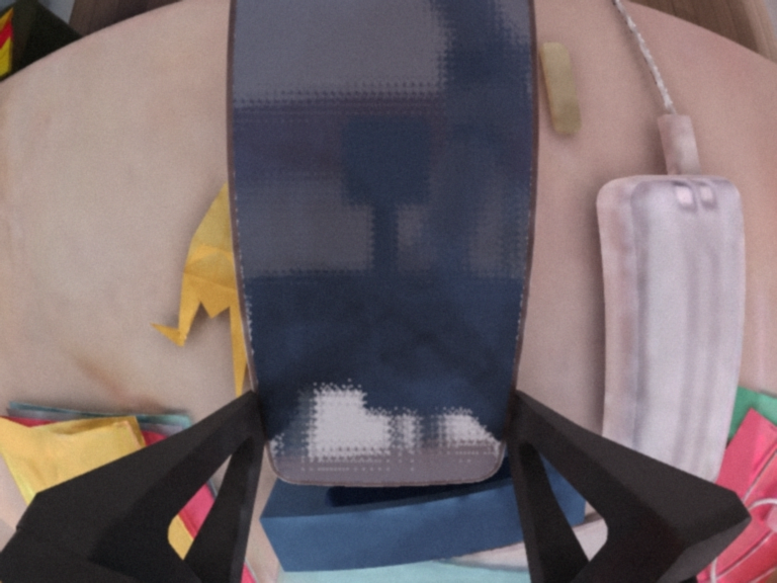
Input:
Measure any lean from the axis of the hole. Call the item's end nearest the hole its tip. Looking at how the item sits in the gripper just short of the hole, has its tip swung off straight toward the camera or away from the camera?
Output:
Its tip has swung 10.2° away from the camera.
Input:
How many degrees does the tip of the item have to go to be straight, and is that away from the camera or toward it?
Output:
10.2°, toward the camera
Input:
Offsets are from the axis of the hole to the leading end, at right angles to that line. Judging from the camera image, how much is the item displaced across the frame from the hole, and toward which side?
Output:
16.4 mm toward the left
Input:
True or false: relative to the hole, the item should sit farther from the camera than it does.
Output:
True
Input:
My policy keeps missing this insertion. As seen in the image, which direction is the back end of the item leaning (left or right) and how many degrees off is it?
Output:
Right, 9.4 degrees
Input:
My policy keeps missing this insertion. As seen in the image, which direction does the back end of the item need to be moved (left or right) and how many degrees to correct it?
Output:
Left, 9.4 degrees
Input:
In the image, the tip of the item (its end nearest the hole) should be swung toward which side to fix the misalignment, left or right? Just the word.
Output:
right
